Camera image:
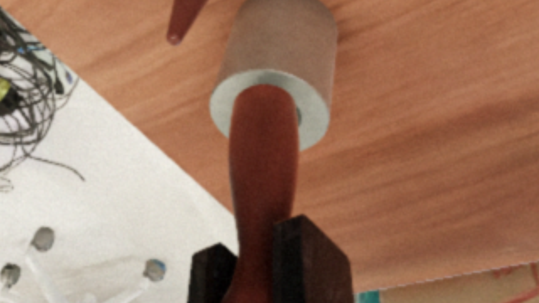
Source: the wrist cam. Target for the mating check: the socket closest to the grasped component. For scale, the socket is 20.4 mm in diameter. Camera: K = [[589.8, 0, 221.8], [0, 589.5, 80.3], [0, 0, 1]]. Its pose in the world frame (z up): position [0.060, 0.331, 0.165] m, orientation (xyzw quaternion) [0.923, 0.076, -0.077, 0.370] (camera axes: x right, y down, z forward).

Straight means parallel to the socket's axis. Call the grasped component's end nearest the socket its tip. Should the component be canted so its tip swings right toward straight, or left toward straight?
Right
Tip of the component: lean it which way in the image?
Right
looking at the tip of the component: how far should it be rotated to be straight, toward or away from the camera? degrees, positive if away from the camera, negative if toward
-2.9°
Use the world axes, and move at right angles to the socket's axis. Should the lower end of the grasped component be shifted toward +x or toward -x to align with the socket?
+x
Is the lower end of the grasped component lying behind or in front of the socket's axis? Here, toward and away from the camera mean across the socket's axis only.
in front
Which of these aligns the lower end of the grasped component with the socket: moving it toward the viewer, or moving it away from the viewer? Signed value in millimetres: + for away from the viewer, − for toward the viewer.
12
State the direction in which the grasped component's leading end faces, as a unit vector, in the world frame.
[-0.13, -0.05, -0.99]
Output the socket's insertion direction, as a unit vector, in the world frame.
[0.00, 0.00, -1.00]
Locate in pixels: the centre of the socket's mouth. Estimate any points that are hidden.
(268, 115)
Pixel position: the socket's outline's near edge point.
(272, 92)
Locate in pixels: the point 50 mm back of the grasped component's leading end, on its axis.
(262, 265)
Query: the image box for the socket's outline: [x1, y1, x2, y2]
[235, 91, 301, 138]
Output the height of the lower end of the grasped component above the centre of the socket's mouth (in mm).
8 mm
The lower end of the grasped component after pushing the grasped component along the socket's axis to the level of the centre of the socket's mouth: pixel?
(268, 87)
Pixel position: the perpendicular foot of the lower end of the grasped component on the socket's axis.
(264, 134)
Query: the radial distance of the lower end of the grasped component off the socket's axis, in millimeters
12 mm
